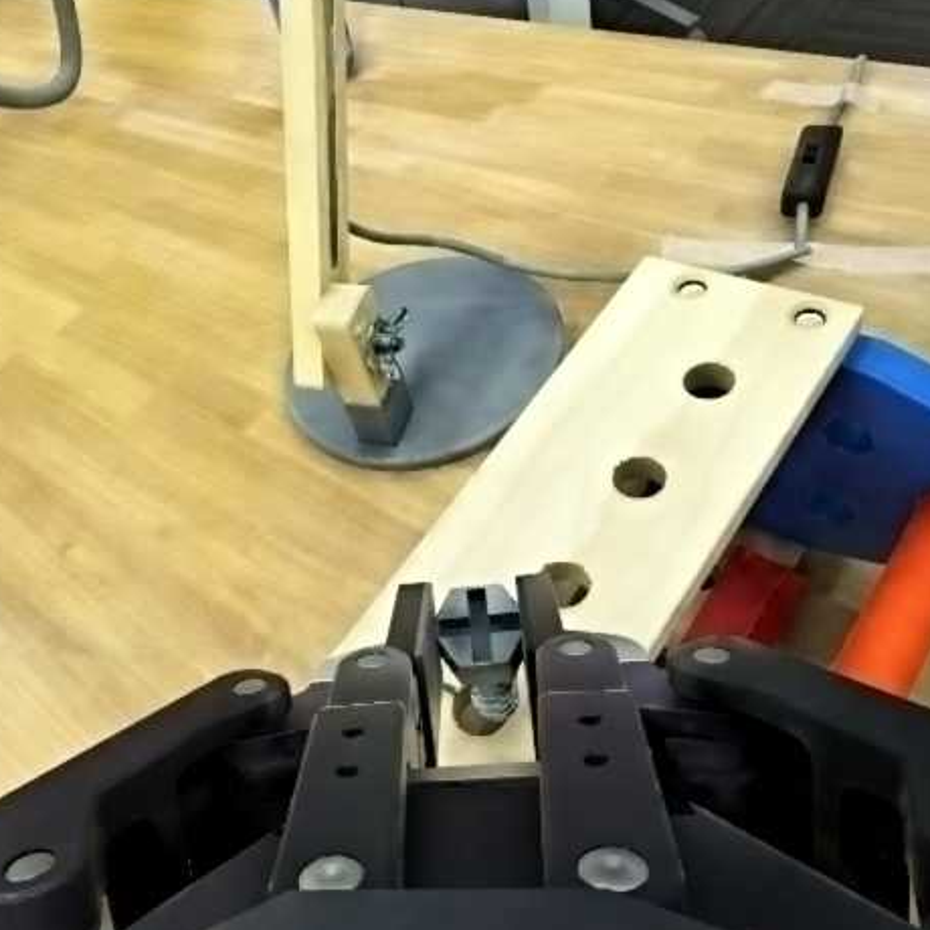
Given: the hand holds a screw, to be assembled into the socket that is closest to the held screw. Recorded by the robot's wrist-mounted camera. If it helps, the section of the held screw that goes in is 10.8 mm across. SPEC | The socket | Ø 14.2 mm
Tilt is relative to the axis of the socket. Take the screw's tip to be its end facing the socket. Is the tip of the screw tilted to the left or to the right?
The tip is tilted to the left.
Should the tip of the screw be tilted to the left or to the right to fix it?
The tip should be tilted to the right.
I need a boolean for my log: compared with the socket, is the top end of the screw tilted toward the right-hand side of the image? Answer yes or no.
yes
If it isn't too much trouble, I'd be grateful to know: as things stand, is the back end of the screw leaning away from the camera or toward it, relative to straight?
Toward
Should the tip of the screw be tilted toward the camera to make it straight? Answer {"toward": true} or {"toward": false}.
{"toward": true}
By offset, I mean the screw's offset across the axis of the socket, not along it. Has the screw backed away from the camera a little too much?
No
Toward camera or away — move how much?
2.4 mm away from the camera.
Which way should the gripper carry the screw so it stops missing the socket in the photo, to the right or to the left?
It should carry it to the left.
